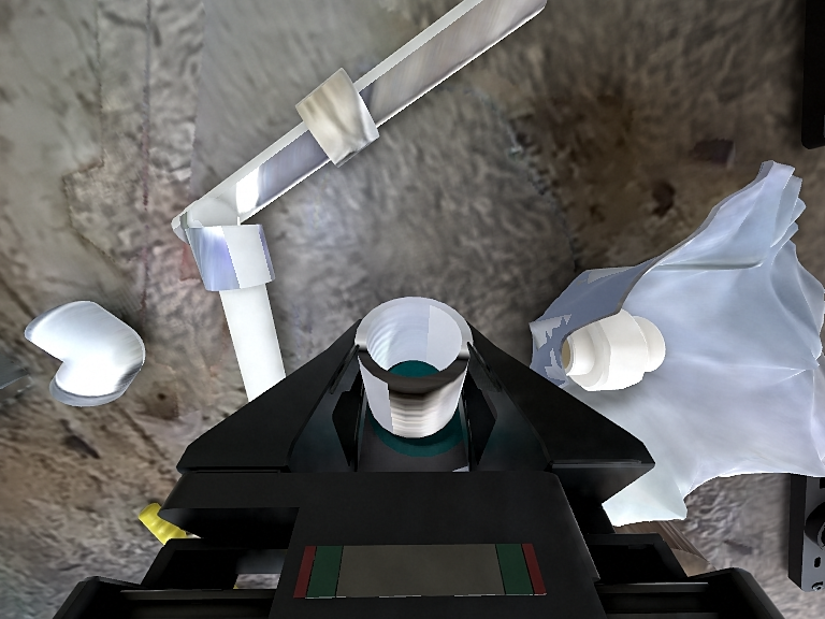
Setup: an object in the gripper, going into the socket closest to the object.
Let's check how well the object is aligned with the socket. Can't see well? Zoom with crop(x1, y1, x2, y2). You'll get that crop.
crop(300, 340, 480, 520)
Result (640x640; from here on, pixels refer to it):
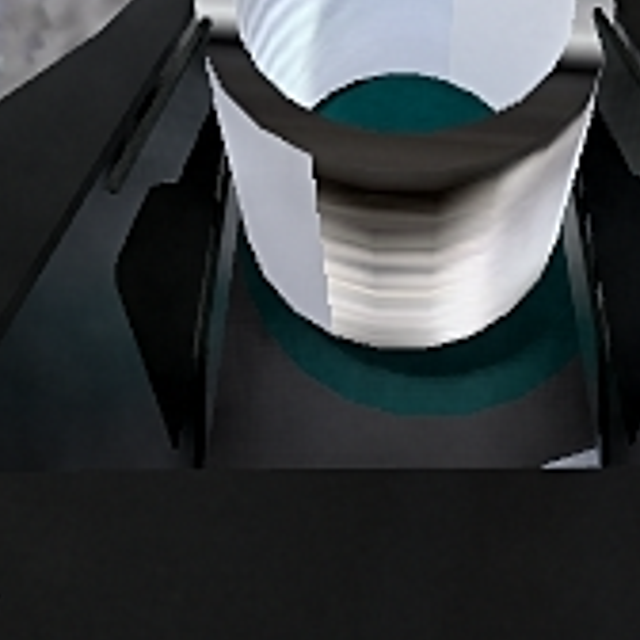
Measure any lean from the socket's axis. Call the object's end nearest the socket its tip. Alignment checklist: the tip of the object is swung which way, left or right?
left
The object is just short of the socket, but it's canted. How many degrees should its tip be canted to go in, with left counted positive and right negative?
-3°
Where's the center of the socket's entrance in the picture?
[429, 203]
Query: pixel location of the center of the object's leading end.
[402, 181]
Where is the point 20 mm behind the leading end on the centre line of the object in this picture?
[403, 100]
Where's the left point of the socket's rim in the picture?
[269, 216]
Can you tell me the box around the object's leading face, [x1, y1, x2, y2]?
[242, 52, 561, 347]
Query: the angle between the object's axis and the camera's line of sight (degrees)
28
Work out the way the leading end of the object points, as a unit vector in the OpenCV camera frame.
[-0.01, 0.72, 0.69]
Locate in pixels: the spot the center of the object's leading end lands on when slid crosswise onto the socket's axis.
[428, 181]
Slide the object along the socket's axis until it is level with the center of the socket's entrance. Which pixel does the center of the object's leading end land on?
[404, 203]
